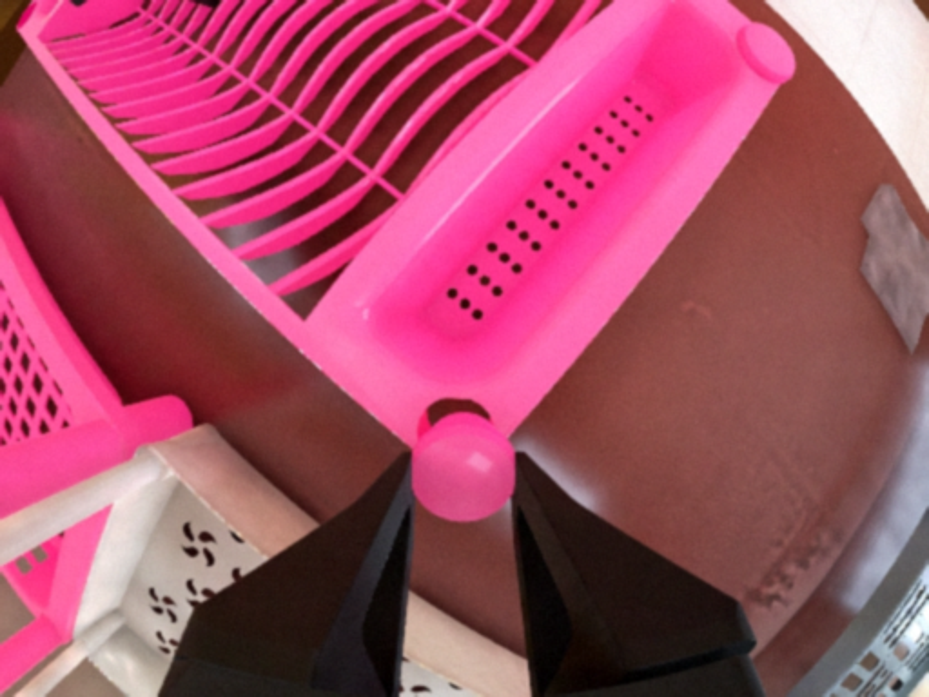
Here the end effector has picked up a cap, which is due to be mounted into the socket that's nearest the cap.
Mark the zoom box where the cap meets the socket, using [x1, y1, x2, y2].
[370, 350, 560, 540]
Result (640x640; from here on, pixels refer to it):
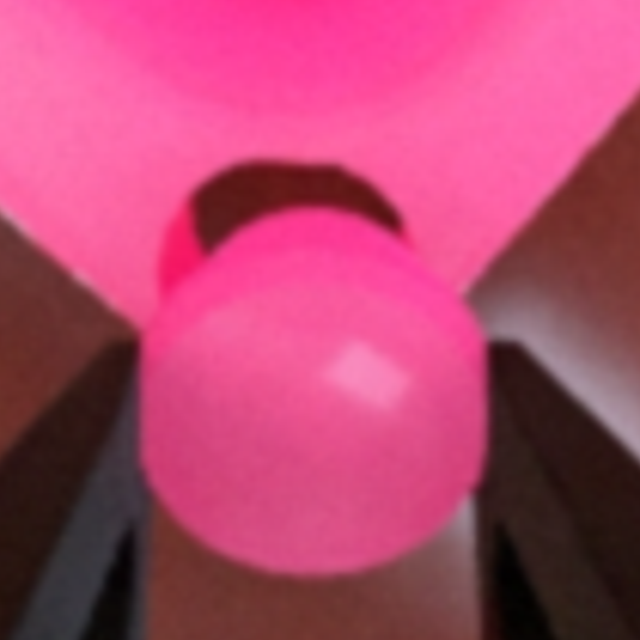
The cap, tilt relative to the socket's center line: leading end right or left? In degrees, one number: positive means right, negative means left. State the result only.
-1.8
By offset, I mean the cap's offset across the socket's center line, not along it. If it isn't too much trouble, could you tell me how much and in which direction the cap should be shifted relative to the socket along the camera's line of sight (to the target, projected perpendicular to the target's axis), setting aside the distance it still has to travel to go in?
2.7 mm toward the camera
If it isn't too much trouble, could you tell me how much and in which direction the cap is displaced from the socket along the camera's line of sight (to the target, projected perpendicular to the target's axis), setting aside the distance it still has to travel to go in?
2.7 mm away from the camera
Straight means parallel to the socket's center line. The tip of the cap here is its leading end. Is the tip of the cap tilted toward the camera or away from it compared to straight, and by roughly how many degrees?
Toward the camera, 10.8°
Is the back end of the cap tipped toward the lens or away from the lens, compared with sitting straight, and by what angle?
Away from the lens, 10.8°
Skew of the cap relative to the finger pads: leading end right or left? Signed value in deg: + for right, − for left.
0.5
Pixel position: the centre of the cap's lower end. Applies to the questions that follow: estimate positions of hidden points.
[312, 320]
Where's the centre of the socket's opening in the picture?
[288, 280]
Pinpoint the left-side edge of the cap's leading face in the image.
[190, 311]
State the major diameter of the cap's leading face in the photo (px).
245
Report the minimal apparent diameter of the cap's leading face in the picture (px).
215
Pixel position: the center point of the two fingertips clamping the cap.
[312, 399]
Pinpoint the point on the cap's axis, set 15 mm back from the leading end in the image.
[313, 405]
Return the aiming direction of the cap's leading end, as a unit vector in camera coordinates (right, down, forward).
[-0.01, -0.25, 0.97]
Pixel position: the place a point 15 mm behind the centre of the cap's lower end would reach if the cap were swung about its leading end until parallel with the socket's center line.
[310, 373]
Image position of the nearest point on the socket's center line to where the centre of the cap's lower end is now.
[286, 290]
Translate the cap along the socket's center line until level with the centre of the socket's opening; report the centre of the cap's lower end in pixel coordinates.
[313, 310]
